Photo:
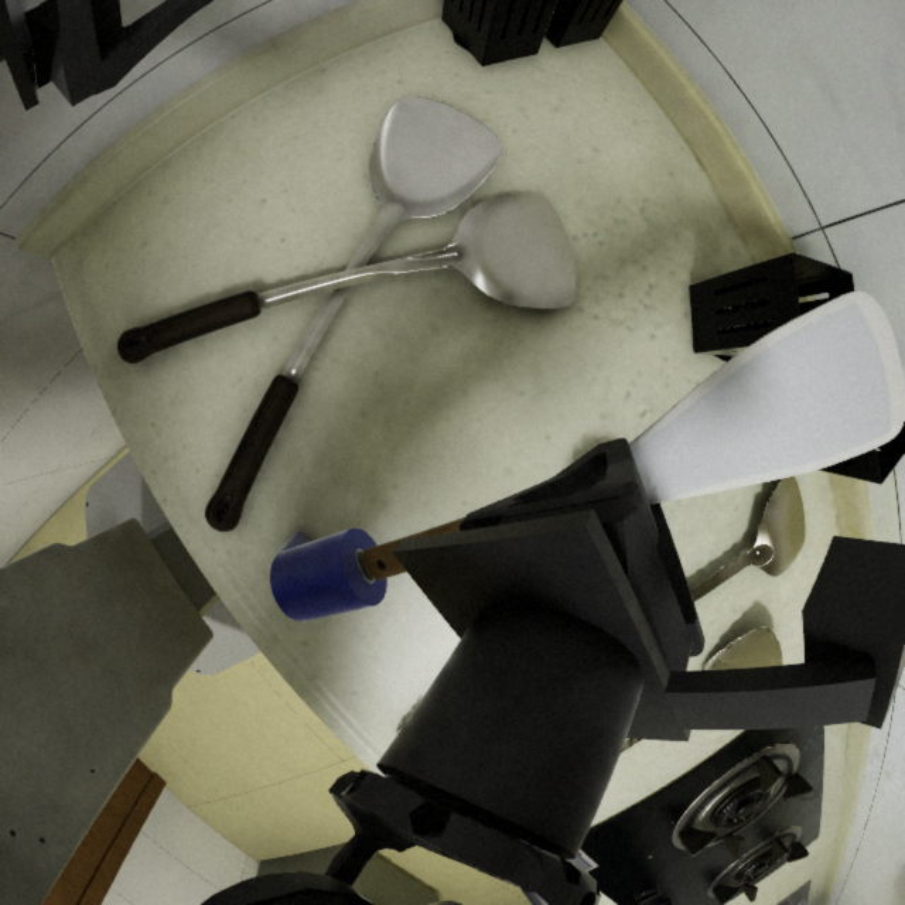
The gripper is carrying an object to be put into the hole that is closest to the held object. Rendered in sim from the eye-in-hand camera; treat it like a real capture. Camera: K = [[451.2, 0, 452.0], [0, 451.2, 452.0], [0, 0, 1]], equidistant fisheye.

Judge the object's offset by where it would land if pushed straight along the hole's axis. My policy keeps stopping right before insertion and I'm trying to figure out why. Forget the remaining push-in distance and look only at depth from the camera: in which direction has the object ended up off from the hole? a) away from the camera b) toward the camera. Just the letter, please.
b

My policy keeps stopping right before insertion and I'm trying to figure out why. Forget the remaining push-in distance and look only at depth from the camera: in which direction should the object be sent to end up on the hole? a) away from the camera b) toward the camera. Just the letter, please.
a

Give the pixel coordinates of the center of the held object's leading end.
(368, 566)

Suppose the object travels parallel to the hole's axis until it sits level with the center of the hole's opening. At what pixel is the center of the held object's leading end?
(358, 568)

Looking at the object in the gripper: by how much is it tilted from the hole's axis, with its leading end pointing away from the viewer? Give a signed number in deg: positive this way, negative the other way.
13

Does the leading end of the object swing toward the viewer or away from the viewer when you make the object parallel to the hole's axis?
toward

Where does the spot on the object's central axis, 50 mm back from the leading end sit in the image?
(431, 546)

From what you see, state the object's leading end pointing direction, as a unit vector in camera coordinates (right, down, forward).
[-0.81, 0.36, 0.47]

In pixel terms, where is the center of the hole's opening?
(365, 566)

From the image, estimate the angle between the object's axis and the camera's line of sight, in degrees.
47°

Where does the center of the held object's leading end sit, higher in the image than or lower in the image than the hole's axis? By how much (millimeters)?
lower, 0.3 mm
